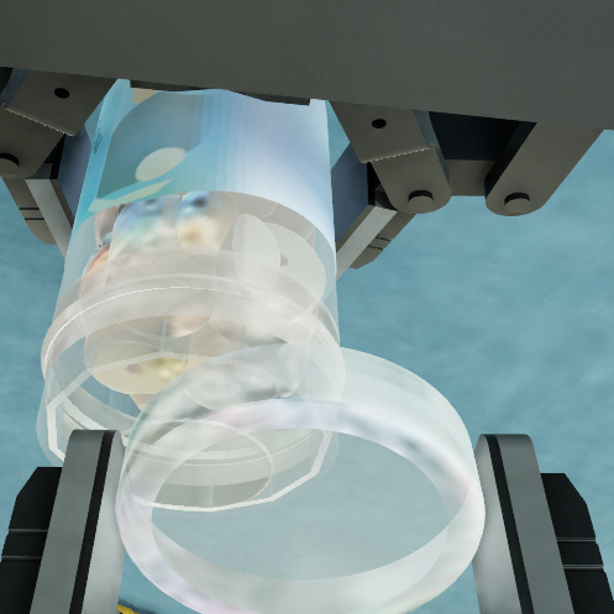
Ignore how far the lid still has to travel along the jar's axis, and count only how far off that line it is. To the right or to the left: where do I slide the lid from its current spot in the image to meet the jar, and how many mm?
To the left, 19.0 mm

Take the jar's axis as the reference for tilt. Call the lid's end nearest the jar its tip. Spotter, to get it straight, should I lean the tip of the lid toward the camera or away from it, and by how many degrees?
Toward the camera, 10°

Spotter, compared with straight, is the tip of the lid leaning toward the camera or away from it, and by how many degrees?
Away from the camera, 10°

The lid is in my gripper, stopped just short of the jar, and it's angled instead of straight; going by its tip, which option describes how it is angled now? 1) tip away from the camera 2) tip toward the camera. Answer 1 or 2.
1

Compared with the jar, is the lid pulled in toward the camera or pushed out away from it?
Pulled in

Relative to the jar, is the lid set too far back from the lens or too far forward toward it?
Too far forward toward the lens, 5.3 mm.

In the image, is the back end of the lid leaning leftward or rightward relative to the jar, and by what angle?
Leftward, 2°
